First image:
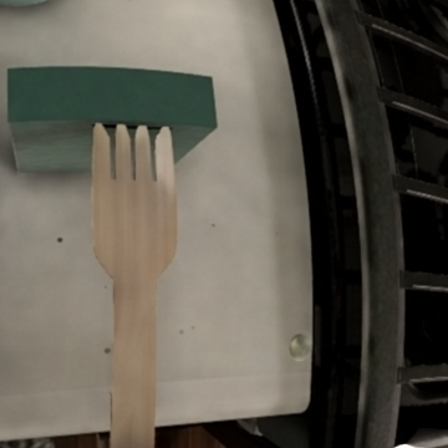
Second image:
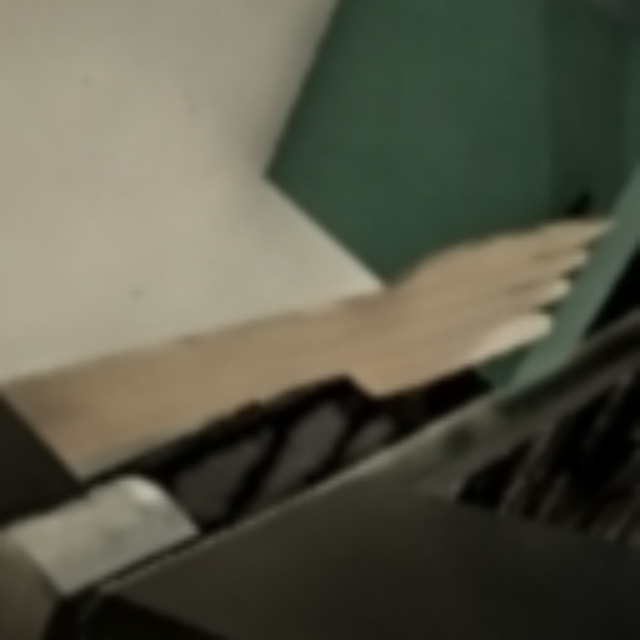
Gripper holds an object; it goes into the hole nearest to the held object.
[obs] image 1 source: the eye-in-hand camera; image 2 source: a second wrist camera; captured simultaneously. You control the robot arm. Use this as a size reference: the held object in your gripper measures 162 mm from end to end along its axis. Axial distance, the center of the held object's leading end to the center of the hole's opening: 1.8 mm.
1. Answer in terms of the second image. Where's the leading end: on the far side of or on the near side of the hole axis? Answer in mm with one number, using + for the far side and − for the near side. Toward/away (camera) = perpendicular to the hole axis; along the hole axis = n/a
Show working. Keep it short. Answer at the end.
The second image: leading end at (575, 273), hole at (549, 254)
The first image: leading end at (132, 125), hole at (132, 127)
Let g be the gap along the axis, d the offset away from the second image's camera, and s the offset downward in the second image
s ≈ 4.7 mm
In the second image it looks -3.1 mm out along the axis: 0.56 g + 0.83 d - 0.01 s = -3.1
In the first image it looks -0.7 mm out along the axis: 0.94 g + 0.25 d - 0.25 s = -0.7
Solving: g = 1.8 mm, d = -4.9 mm
Answer: -4.9
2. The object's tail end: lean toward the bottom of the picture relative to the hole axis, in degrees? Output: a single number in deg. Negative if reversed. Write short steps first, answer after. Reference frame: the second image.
Leading end at (575, 273)
50 mm back along its center line: (381, 328)
If it were straight, that would be at (397, 347)
The difference has a component of 22.6 px toward the top of the picture
At about 7.03 px/mm, that's 22.6 / 7.03 = 3.2 mm
Its tail end leans asin(3.2 / 50) = 4° that way, so its leading end points toward the bottom of the picture
Answer: -4
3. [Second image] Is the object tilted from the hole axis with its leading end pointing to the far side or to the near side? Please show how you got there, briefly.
Leading end at (575, 273)
50 mm back along its center line: (381, 328)
If it were straight, that would be at (397, 347)
The difference has a component of 8.4 px to the far side
At about 5.27 px/mm, that's 8.4 / 5.27 = 1.6 mm
Its tail end leans asin(1.6 / 50) = 2° that way, so its leading end points to the near side
Answer: Near side
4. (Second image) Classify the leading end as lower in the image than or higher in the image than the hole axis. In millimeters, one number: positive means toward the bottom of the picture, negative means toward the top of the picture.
4.7
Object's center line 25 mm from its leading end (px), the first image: (134, 195)
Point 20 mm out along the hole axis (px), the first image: (135, 180)
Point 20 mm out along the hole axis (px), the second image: (485, 278)
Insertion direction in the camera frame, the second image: [0.65, -0.22, 0.73]
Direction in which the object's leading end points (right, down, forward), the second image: [0.69, -0.17, 0.70]
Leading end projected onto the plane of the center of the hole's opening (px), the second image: (581, 270)
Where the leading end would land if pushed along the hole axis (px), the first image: (131, 120)
